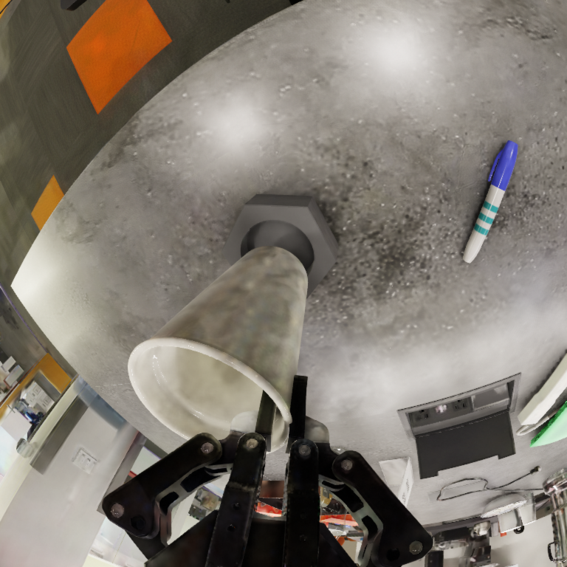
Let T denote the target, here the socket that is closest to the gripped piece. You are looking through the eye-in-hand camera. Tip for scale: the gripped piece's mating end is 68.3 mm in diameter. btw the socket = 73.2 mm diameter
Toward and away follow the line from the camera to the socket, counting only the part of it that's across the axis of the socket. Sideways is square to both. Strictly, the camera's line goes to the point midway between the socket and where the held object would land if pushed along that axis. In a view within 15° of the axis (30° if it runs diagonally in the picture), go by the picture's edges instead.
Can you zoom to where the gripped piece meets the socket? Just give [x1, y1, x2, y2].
[140, 190, 430, 480]
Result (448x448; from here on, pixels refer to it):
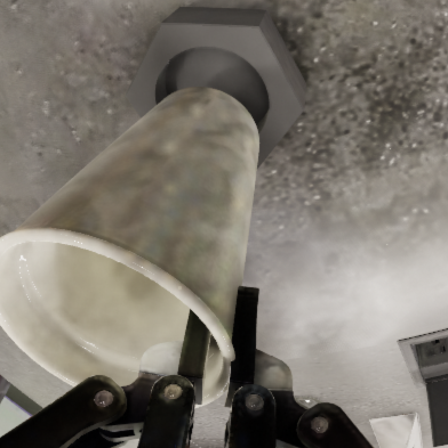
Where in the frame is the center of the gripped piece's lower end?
(204, 137)
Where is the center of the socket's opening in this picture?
(210, 102)
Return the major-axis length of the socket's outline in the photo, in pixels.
117 px
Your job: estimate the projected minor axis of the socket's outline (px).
101 px
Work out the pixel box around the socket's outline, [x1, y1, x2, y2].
[155, 46, 269, 151]
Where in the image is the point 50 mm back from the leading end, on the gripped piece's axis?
(179, 183)
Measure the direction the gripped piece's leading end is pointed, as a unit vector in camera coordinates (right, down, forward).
[0.21, -0.46, 0.86]
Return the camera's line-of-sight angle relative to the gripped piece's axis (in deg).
31°
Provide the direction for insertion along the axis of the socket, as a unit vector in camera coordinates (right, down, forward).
[0.20, -0.52, 0.83]
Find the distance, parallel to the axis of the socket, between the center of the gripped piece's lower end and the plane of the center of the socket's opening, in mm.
27 mm
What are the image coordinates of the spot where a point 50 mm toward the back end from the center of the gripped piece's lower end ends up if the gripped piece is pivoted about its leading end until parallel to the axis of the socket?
(180, 189)
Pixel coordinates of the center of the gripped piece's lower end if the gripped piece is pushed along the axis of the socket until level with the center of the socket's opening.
(214, 116)
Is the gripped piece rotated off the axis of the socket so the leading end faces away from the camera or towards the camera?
away
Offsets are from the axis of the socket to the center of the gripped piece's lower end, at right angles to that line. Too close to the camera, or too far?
Too far.
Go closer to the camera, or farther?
Closer.
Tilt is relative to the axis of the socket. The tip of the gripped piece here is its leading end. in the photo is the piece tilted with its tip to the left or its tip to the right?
right
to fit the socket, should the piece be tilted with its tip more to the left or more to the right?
left
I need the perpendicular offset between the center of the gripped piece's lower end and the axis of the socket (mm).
10 mm
